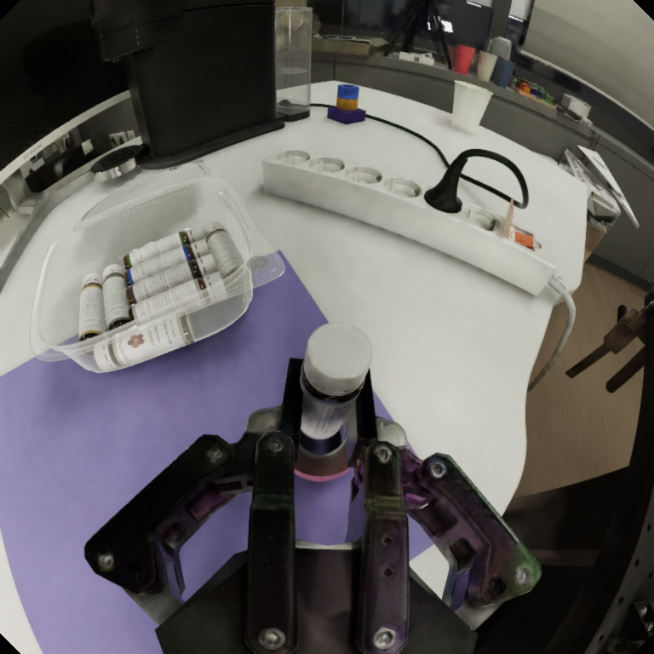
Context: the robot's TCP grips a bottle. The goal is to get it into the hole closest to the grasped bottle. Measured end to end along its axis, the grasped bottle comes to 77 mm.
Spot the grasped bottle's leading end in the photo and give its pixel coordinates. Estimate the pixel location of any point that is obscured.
(319, 420)
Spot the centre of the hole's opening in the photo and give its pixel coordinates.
(321, 430)
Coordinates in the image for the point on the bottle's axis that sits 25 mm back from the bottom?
(323, 404)
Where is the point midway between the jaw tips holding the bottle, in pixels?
(327, 378)
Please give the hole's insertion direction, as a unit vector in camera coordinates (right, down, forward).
[-0.05, 0.56, 0.83]
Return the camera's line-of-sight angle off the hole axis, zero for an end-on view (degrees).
15
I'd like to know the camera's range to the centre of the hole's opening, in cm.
16.8 cm
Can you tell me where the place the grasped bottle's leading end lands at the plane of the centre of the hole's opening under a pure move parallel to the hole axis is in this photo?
(318, 421)
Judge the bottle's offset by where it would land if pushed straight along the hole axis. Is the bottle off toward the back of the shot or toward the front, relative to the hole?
Toward the back
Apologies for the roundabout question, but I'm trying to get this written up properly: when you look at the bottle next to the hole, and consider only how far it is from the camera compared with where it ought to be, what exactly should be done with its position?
Move it closer to the camera
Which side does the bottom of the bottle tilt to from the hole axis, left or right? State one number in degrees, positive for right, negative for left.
-4
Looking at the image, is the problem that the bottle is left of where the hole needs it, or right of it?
It's left of it.
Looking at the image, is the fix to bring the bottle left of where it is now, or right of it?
The fix is to bring it right.
